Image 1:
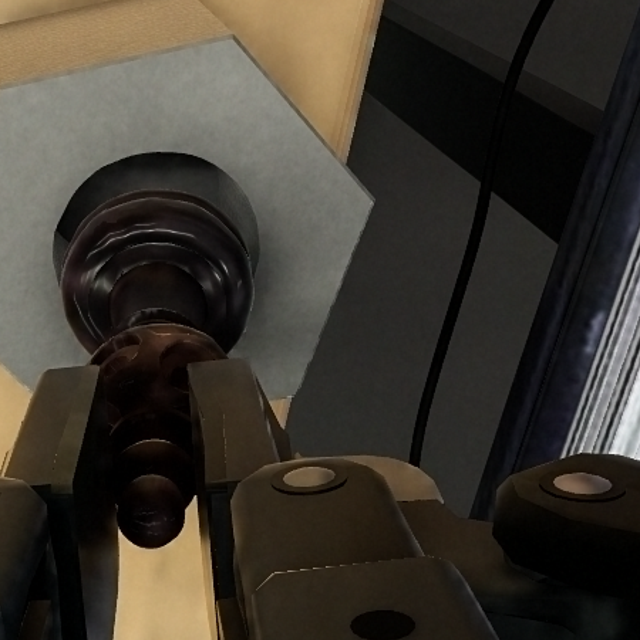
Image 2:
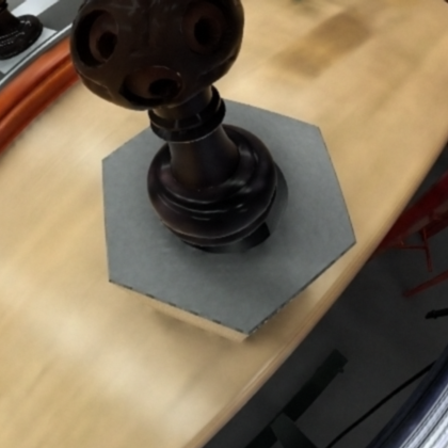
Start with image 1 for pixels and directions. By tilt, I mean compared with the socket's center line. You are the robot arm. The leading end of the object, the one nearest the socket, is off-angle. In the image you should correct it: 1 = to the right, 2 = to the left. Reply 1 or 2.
2
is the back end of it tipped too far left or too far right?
left
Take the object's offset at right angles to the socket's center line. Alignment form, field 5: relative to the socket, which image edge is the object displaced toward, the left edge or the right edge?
Left edge
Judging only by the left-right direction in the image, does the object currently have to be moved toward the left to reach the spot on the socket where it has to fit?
No
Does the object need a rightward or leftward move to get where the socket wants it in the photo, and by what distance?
Rightward, 1.2 mm
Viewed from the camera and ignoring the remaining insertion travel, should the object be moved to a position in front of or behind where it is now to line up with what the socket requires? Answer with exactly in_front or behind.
in_front
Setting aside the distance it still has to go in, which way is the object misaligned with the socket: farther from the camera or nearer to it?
Farther
